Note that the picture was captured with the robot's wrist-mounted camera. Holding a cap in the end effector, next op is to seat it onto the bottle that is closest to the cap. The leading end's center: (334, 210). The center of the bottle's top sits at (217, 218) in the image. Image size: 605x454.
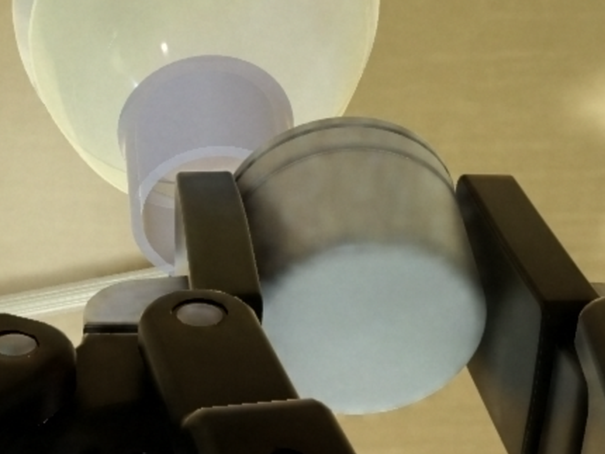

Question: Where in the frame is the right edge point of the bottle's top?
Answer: (305, 204)
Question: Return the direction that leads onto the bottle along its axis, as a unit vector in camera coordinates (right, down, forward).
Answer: [0.00, -0.57, 0.82]
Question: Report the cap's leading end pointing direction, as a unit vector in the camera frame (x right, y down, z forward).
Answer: [0.01, -0.58, 0.82]
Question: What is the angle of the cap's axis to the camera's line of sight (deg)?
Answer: 38°
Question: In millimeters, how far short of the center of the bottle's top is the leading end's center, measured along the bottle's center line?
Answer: 7 mm
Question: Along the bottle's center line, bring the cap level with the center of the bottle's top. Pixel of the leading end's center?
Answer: (328, 182)
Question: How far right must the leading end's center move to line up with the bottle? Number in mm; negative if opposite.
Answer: -16
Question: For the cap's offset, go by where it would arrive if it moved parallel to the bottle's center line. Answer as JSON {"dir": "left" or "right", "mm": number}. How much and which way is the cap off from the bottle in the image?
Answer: {"dir": "right", "mm": 16}
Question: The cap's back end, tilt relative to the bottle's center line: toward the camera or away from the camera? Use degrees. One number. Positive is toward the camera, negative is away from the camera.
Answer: -1
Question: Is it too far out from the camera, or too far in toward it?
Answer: Too far in toward the camera, 3 mm.
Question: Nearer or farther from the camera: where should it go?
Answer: farther
